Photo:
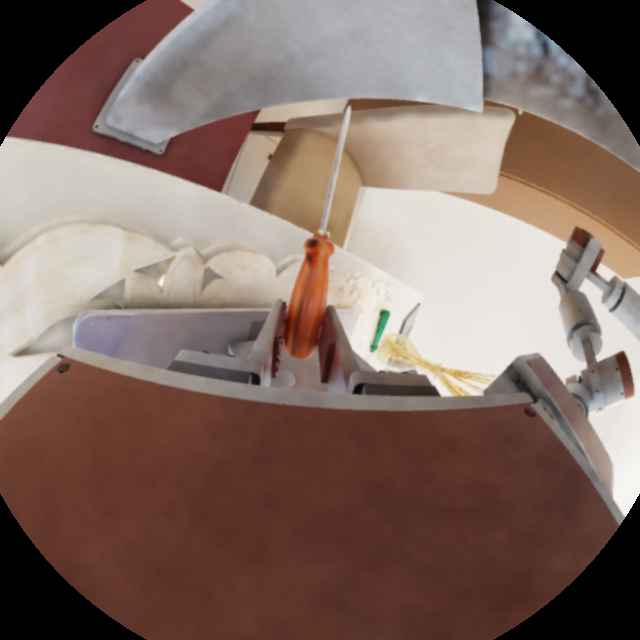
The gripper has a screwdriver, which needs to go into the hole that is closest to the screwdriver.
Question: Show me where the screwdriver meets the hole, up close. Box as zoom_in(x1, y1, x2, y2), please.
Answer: zoom_in(190, 220, 420, 450)
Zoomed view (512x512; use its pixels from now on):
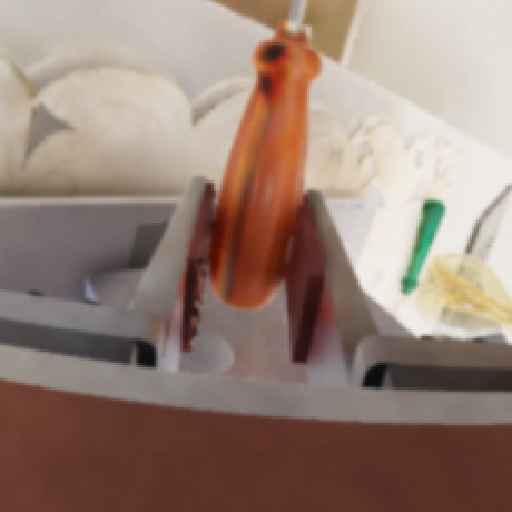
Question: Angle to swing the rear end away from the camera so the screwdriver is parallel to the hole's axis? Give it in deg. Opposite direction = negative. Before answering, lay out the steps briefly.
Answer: If it were straight, the screwdriver would be seen about 56° from end-on
It's seen about 66° from end-on
Its rear end leans 66 - 56 = 10° away from the camera, so its leading end points toward the camera
Answer: -10
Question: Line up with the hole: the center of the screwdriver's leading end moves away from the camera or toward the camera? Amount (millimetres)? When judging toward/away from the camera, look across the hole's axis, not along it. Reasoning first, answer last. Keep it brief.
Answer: Leading end at [240, 303], hole at [188, 351]
Gap along the axis ≈ 15.3 mm
Pushed straight in, it lands at [231, 350]
Its miss has a component of 8.8 px away from the camera
Scale that way ≈ 2.35 px/mm
Offset = 8.8 / 2.35 = 3.7 mm
Answer: Toward, 3.7 mm
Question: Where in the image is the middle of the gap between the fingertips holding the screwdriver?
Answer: [252, 224]
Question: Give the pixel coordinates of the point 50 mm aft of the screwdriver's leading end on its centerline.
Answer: [278, 107]
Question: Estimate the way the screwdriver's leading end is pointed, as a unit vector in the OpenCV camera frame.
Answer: [-0.20, 0.95, 0.26]
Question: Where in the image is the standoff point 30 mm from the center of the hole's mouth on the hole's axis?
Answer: [202, 253]
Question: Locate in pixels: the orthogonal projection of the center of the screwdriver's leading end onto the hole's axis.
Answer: [194, 304]
